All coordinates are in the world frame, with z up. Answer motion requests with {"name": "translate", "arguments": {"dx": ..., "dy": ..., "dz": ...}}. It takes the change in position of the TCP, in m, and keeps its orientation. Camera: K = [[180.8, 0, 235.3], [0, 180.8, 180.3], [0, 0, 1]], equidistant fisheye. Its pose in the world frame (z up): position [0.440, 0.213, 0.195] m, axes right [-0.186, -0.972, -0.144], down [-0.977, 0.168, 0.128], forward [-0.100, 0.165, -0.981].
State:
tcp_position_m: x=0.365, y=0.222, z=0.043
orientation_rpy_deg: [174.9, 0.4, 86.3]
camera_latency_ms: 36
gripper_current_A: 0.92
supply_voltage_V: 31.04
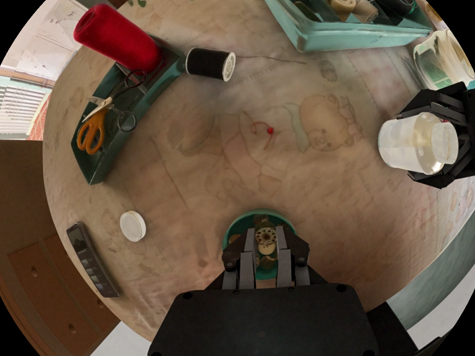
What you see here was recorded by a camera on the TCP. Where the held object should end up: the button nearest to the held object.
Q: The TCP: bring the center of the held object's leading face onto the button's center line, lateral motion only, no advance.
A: {"name": "translate", "arguments": {"dx": 0.000, "dy": 0.004, "dz": 0.000}}
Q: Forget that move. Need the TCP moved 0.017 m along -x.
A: {"name": "translate", "arguments": {"dx": -0.017, "dy": 0.000, "dz": 0.000}}
